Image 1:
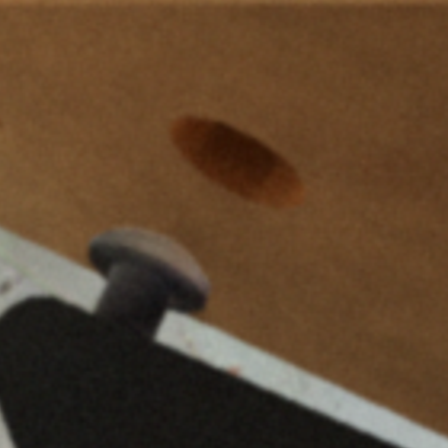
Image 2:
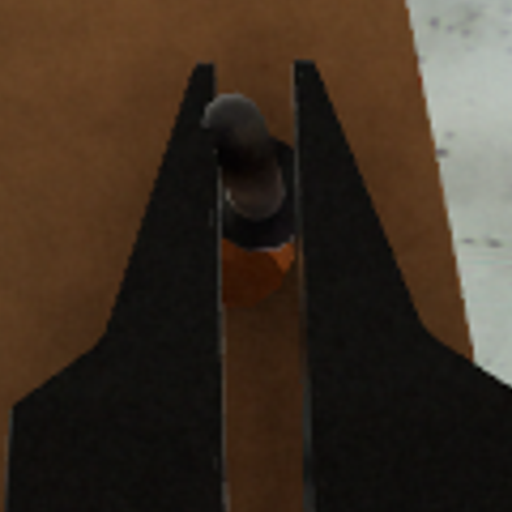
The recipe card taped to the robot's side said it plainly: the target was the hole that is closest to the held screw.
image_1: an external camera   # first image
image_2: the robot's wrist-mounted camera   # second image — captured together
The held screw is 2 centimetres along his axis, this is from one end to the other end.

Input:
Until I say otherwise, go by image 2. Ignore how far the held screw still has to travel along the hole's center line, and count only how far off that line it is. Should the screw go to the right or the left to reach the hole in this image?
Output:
The left
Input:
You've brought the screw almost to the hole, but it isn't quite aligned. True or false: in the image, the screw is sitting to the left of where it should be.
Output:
False
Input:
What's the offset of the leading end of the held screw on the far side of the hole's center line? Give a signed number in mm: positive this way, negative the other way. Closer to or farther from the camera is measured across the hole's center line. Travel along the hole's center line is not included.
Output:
-2.0
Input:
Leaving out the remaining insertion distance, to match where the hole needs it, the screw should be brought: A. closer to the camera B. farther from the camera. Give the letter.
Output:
B
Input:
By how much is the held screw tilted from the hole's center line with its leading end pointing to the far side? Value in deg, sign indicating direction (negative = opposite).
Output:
+13
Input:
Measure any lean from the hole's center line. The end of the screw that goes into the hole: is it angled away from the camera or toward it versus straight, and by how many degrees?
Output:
Away from the camera, 13°
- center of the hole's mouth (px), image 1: (233, 162)
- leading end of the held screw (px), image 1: (155, 251)
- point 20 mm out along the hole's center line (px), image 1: (99, 335)
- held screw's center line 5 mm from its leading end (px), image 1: (131, 302)
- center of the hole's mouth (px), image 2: (226, 244)
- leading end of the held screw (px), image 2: (257, 198)
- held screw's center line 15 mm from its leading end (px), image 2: (253, 148)
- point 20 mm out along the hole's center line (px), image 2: (216, 132)
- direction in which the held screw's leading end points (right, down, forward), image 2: [0.04, 0.39, 0.92]
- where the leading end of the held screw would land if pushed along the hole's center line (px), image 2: (260, 262)
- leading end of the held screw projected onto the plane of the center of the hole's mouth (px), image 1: (238, 145)
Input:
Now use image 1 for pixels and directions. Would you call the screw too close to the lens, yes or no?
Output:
Yes
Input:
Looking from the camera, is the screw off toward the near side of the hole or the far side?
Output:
Near side
